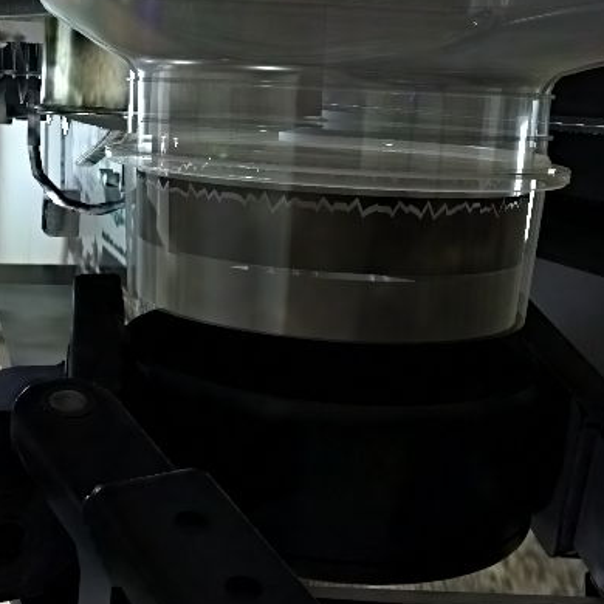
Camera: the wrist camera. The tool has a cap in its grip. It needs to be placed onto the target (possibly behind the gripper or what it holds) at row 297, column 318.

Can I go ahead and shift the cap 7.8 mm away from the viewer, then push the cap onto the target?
Not yet. That move goes the wrong way. Shift the cap 7.8 mm toward the viewer. Then push it straight on.
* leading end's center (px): (322, 343)
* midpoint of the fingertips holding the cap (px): (289, 325)
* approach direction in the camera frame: [0.04, -1.00, -0.08]
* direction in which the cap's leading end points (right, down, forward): [0.04, -0.99, -0.10]
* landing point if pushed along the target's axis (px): (325, 287)
